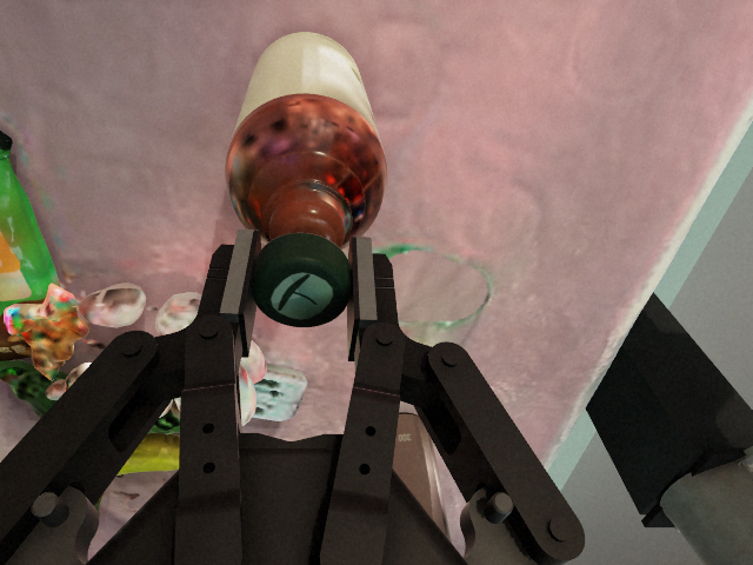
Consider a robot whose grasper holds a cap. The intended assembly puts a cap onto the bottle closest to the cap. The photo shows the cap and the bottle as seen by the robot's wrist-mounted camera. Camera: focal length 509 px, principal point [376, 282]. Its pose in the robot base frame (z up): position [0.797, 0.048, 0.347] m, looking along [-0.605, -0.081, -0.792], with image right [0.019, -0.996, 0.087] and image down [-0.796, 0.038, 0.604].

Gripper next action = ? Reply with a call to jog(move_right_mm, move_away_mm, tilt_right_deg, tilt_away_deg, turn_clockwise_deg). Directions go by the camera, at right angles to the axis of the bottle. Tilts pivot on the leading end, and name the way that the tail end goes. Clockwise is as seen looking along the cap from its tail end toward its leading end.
jog(0.5, -5.1, 1, -2, 0)

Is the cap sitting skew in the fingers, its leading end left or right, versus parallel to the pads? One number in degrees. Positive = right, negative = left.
-0.6

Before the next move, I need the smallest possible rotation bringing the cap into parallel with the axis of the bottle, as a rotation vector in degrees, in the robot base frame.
[1, 2, 0]

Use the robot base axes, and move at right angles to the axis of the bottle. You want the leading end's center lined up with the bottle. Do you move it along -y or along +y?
-y

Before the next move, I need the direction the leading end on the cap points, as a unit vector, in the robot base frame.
[0.04, -0.01, -1.00]

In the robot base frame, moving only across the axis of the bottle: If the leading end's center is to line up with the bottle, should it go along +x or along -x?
+x

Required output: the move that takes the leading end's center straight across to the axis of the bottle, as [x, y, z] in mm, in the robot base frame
[5.0, -1.0, 0.0]
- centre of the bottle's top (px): [306, 243]
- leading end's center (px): [304, 266]
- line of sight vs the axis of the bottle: 32.8°
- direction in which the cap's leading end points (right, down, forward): [-0.07, -0.63, 0.77]
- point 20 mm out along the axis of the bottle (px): [305, 278]
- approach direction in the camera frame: [-0.09, -0.60, 0.79]
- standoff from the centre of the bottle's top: 6.8 mm
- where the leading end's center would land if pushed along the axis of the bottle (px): [304, 255]
